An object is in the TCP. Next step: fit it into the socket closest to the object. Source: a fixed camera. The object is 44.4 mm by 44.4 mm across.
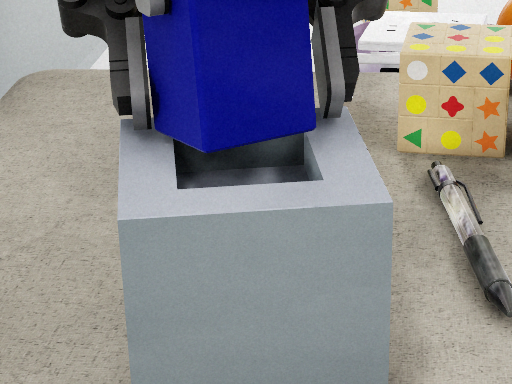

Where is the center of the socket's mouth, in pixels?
[244, 156]
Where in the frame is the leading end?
[234, 130]
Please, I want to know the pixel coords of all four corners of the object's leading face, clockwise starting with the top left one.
[153, 130], [259, 109], [318, 130], [205, 154]
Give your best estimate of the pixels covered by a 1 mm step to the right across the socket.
2.8
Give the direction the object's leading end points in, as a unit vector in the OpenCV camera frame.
[0.08, 0.95, 0.30]
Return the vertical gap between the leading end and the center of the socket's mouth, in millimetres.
5.1 mm
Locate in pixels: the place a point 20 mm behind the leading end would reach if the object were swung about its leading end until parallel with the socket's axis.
[231, 77]
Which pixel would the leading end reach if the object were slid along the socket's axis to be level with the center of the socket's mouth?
[234, 143]
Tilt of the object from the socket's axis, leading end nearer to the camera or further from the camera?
nearer
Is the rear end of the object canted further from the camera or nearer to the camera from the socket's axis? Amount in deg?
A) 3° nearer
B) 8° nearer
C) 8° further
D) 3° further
C
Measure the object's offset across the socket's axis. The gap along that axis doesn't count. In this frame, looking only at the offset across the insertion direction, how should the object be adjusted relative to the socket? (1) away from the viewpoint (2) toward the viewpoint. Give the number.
2
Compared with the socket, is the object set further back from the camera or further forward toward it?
Further back
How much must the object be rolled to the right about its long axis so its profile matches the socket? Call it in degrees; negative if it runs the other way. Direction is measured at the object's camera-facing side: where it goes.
-23
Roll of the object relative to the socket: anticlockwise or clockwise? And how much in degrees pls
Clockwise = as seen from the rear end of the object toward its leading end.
anticlockwise, 23°
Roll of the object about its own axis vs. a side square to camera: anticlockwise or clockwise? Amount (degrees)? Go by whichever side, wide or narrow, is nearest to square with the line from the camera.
anticlockwise, 26°
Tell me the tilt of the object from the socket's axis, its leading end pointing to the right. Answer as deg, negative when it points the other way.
3
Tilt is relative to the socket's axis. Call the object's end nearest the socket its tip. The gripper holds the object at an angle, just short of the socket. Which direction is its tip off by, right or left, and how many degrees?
Right, 3 degrees
